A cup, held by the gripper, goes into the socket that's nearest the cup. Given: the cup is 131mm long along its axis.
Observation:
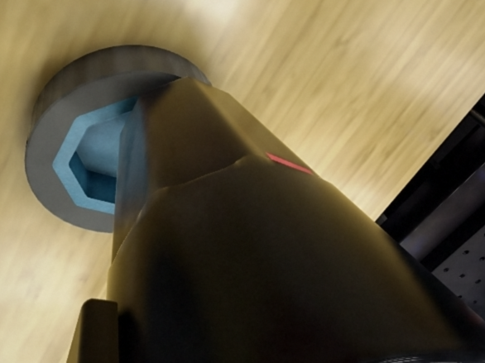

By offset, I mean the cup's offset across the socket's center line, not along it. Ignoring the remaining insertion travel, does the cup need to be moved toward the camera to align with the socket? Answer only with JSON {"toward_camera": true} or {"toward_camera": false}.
{"toward_camera": false}
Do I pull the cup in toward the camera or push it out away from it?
Push it out away from the camera, 14.7 mm.
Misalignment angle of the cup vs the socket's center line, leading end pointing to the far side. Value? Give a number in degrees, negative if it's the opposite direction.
+11
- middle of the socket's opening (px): [133, 161]
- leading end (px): [181, 133]
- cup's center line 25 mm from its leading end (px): [194, 165]
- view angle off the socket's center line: 42°
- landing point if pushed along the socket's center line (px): [178, 123]
